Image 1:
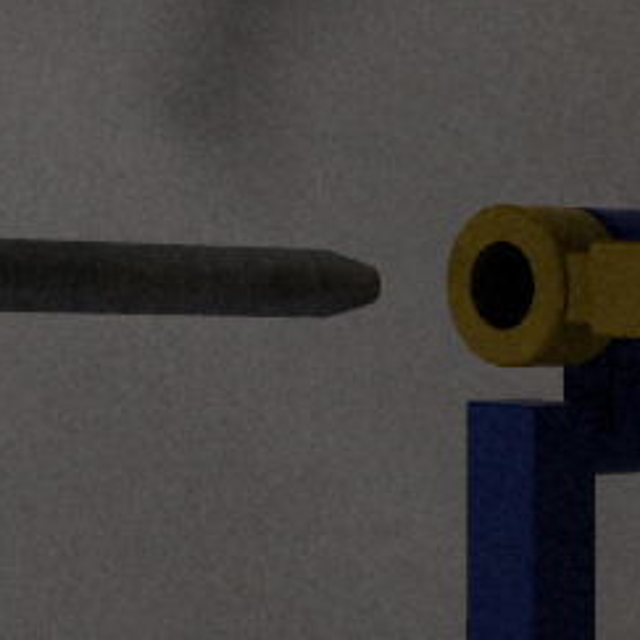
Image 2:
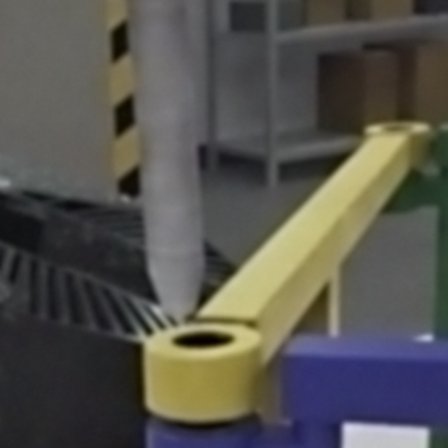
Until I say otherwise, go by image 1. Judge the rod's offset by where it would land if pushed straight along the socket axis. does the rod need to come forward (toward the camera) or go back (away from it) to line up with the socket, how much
forward, 10.0 mm
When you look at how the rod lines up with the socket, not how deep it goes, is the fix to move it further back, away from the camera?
No
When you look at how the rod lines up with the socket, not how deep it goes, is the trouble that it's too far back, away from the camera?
Yes
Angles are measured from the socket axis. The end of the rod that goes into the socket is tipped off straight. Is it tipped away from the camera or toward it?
toward
